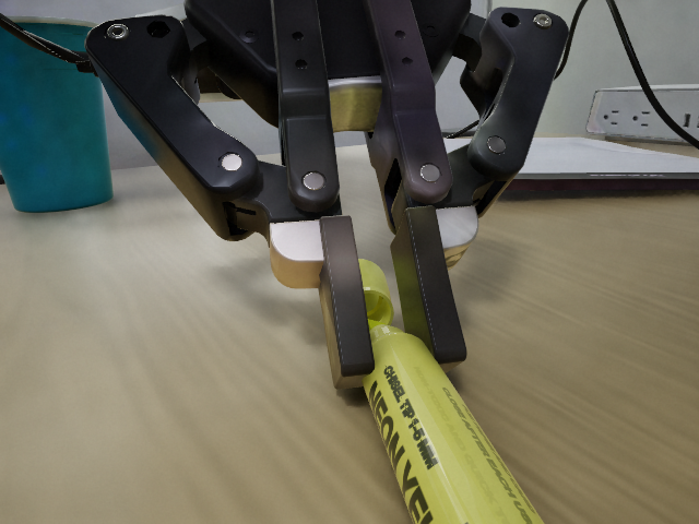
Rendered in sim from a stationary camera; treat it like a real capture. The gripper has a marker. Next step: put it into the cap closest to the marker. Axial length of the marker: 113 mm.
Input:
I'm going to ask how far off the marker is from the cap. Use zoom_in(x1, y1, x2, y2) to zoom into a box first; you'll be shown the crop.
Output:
zoom_in(310, 280, 420, 390)
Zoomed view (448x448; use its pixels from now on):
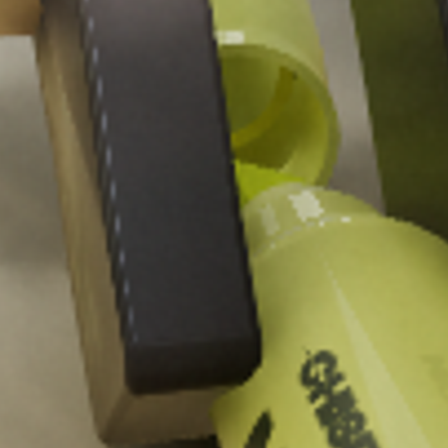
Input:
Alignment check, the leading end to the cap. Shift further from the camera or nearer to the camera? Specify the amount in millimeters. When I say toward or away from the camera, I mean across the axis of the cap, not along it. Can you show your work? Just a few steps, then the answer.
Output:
Leading end at [246, 179], cap at [234, 143]
Gap along the axis ≈ 6.0 mm
Pushed straight in, it lands at [233, 142]
Its miss has a component of 1.2 px nearer to the camera
Scale that way ≈ 13.22 px/mm
Offset = 1.2 / 13.22 = 0.1 mm
So: 0.1 mm further
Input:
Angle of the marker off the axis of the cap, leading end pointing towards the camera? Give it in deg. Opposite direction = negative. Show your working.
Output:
Leading end at [246, 179]
20 mm back along its center line: [320, 331]
If it were straight, that would be at [299, 329]
The difference has a component of 9.4 px further from the camera
At about 15.37 px/mm, that's 9.4 / 15.37 = 0.6 mm
Its rear end leans asin(0.6 / 20) = 2° that way, so its leading end points nearer to the camera
So: 2
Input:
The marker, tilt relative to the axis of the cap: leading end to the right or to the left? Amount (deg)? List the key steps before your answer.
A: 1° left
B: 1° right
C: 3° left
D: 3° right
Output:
Leading end at [246, 179]
20 mm back along its center line: [320, 331]
If it were straight, that would be at [299, 329]
The difference has a component of 19.3 px to the right
At about 17.56 px/mm, that's 19.3 / 17.56 = 1.1 mm
Its rear end leans asin(1.1 / 20) = 3° that way, so its leading end points to the left
So: C
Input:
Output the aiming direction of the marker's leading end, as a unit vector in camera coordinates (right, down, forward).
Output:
[-0.17, -0.32, 0.93]
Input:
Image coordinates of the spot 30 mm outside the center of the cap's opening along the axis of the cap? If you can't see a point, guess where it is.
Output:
[313, 366]
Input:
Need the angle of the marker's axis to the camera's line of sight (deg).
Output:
29
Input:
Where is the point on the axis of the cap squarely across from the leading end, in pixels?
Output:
[247, 180]
